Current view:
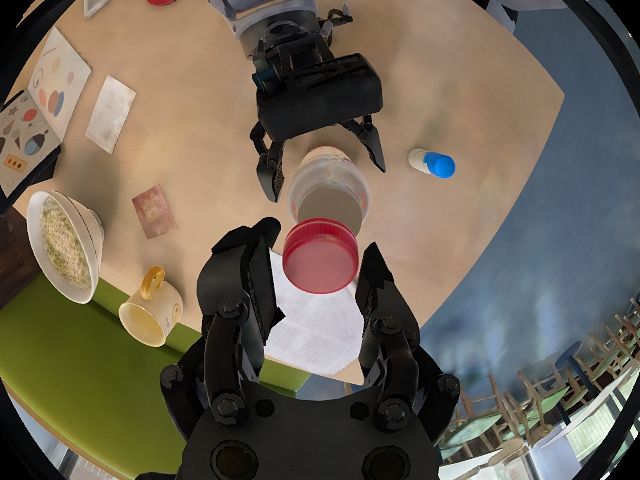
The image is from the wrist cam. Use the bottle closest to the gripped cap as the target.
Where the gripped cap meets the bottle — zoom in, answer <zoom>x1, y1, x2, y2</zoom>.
<zoom>190, 120, 380, 310</zoom>
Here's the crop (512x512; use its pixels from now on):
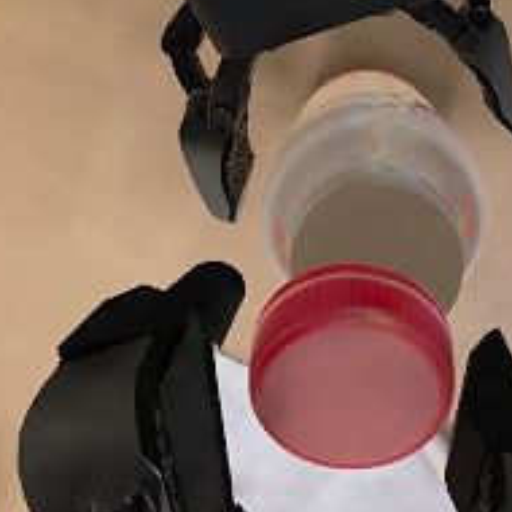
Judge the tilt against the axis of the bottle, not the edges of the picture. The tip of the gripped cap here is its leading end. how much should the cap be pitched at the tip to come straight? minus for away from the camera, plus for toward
-8.8°
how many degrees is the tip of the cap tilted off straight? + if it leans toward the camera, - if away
+8.8°
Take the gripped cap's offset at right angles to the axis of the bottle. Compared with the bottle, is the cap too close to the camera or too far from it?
Too far
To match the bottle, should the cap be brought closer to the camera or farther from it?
Closer
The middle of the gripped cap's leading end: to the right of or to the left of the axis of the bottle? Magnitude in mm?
left, 5.7 mm
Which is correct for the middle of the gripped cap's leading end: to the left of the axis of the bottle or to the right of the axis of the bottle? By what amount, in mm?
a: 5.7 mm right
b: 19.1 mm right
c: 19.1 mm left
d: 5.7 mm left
d
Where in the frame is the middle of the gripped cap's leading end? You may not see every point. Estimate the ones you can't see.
x=352, y=347
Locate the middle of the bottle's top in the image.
x=377, y=270
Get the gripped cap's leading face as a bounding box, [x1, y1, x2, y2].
[254, 260, 450, 422]
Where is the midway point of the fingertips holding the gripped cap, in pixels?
x=351, y=357
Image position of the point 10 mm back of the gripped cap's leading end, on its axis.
x=351, y=377
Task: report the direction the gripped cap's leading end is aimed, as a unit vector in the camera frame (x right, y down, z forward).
[0.02, -0.55, 0.84]
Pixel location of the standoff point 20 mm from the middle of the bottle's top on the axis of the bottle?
x=380, y=307
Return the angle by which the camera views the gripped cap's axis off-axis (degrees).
35.4°
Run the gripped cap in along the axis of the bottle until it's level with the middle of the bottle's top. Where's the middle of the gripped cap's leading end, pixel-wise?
x=352, y=329
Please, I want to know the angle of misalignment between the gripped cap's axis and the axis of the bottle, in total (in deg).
8.8°
